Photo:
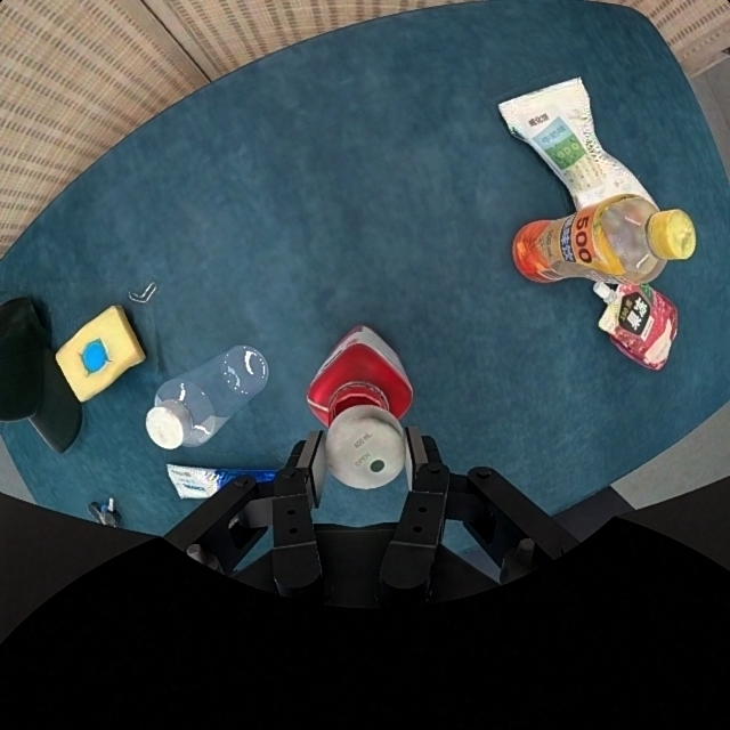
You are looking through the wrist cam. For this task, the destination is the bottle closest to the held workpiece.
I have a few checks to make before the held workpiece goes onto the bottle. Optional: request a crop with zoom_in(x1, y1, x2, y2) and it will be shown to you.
zoom_in(320, 380, 440, 500)
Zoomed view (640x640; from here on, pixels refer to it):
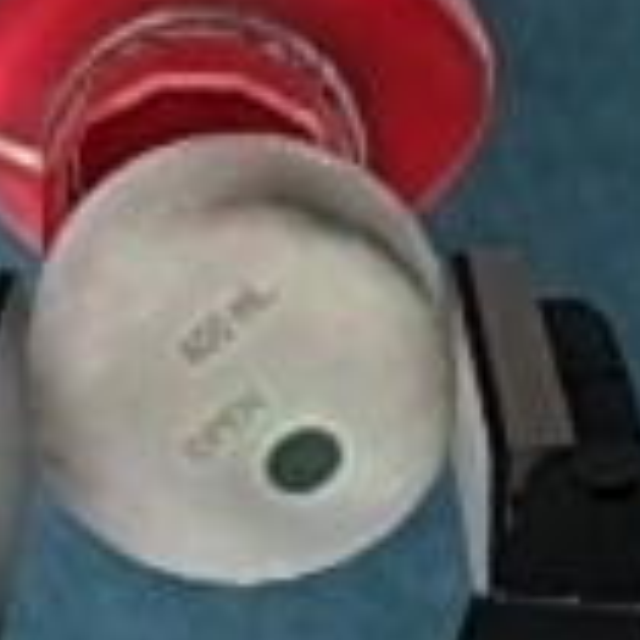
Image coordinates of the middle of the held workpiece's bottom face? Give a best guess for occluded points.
(242, 323)
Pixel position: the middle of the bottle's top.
(197, 224)
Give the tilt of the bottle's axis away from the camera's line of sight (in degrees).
22.3
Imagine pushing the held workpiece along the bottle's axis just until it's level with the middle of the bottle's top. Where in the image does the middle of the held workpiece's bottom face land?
(243, 252)
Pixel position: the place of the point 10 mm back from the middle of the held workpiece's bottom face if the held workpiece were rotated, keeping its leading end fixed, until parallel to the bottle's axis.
(242, 368)
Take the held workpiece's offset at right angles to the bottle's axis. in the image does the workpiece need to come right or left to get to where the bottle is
left
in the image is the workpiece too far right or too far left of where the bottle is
too far right
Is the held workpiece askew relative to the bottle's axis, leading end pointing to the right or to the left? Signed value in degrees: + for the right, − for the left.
1.3
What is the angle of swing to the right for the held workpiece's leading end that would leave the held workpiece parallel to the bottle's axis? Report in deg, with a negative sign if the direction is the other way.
-1.3
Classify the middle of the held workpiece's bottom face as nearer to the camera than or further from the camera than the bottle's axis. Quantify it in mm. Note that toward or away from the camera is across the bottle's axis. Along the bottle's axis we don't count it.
3 mm further
